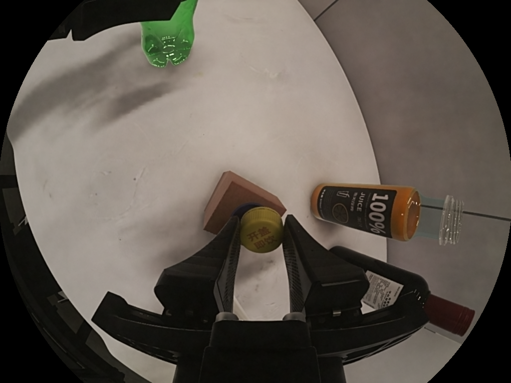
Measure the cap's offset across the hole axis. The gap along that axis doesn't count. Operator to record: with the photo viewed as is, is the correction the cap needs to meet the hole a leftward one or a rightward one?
Leftward
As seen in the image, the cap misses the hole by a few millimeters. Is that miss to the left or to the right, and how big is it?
To the right, 7.5 mm
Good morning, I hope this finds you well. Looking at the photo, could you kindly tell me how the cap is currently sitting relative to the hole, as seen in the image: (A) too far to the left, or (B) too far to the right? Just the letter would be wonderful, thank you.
B
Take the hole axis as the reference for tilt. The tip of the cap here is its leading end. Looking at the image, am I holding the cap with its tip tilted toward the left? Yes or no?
No
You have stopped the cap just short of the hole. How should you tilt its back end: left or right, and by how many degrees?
Right, 12°
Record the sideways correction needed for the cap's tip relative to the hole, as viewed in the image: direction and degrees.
Left, 12°
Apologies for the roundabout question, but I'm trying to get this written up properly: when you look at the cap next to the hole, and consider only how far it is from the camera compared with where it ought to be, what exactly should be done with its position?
Move it farther from the camera
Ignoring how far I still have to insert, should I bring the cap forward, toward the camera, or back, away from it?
I should bring it back.
